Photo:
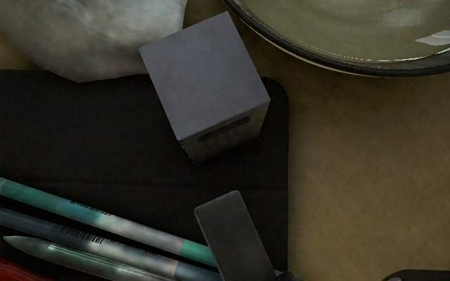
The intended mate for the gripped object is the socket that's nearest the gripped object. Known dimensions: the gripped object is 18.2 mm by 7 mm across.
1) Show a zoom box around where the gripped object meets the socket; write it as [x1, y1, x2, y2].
[110, 31, 360, 281]
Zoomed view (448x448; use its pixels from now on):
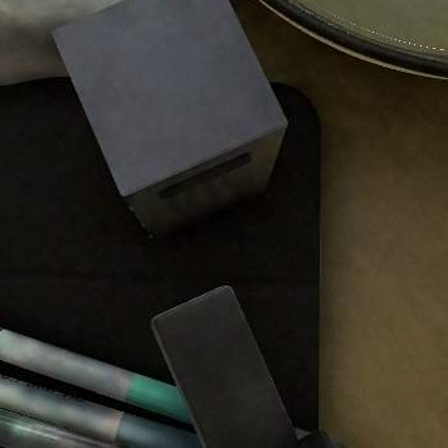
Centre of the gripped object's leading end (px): [189, 301]
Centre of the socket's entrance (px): [206, 176]
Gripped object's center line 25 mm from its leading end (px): [237, 413]
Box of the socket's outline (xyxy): [155, 148, 255, 202]
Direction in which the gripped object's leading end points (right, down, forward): [-0.40, -0.91, 0.09]
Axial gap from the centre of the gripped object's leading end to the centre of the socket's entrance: 24 mm
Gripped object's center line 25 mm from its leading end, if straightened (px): [238, 414]
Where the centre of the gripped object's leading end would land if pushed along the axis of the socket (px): [143, 197]

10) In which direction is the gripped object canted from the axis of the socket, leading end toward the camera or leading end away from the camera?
Toward

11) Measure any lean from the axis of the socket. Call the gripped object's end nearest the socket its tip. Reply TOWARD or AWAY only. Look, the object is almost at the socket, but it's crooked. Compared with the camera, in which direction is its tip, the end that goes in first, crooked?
TOWARD

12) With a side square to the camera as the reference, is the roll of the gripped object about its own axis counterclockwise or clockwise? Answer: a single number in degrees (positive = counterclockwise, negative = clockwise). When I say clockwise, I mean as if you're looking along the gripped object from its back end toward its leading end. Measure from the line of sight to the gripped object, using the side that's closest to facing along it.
-13.9

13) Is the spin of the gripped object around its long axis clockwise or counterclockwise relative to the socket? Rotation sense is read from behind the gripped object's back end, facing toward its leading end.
Clockwise

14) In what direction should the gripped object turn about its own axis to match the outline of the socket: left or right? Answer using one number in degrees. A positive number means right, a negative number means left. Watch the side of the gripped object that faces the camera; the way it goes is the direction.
-15.0

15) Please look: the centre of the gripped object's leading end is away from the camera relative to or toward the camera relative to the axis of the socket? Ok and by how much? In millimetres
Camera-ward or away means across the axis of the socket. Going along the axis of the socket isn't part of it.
Toward, 6 mm

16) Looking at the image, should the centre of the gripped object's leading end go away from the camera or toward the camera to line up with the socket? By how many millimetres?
Away, 6 mm
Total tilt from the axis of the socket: 5.0 degrees
